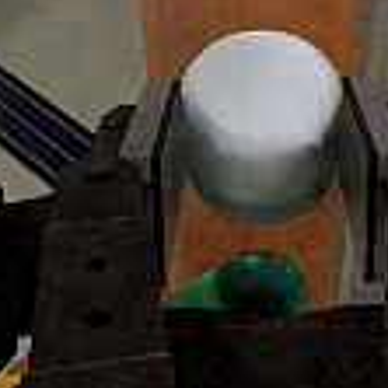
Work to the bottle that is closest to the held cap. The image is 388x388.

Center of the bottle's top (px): (258, 291)
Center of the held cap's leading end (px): (261, 158)
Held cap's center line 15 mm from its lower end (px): (261, 112)
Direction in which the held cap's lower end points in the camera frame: [0.00, 0.72, 0.69]
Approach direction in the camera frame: [0.00, 0.79, 0.61]
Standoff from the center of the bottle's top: 35.9 mm
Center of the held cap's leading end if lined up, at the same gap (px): (259, 189)
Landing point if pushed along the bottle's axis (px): (260, 260)

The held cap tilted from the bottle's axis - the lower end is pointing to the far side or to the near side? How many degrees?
6° to the far side

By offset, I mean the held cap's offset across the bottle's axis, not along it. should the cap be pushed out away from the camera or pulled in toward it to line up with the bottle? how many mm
pulled in toward the camera, 8.1 mm
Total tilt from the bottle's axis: 6°
